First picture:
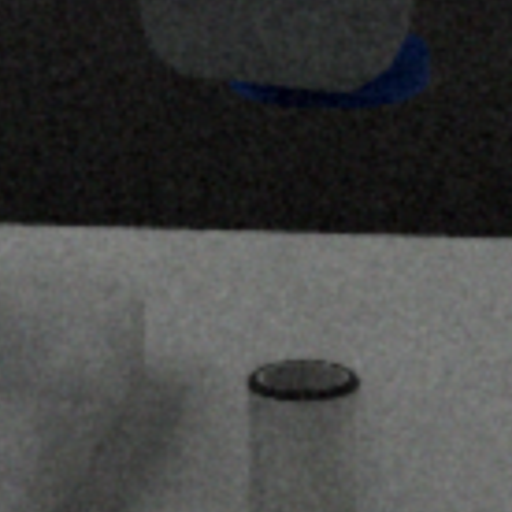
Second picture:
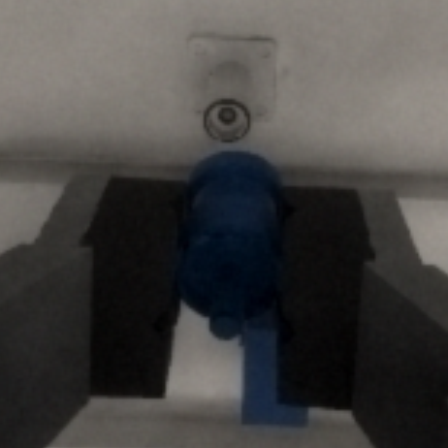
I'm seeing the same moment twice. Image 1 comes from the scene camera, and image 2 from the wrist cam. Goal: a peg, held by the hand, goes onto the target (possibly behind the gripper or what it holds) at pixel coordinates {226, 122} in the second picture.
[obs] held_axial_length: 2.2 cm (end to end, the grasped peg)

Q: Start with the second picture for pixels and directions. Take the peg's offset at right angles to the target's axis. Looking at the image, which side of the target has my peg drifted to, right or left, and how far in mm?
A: Right, 2 mm
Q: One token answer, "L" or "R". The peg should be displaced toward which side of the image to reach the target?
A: L
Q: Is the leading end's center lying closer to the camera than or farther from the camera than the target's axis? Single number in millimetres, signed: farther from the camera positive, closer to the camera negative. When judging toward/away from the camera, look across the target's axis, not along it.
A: -2
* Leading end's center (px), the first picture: (328, 88)
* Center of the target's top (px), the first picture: (303, 376)
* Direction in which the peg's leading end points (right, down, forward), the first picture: [0.00, 0.98, 0.19]
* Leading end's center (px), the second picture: (235, 194)
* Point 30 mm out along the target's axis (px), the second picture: (215, 244)
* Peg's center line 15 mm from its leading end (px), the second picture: (228, 276)
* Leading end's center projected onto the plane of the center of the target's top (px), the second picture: (239, 111)
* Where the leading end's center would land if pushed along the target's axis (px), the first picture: (328, 386)
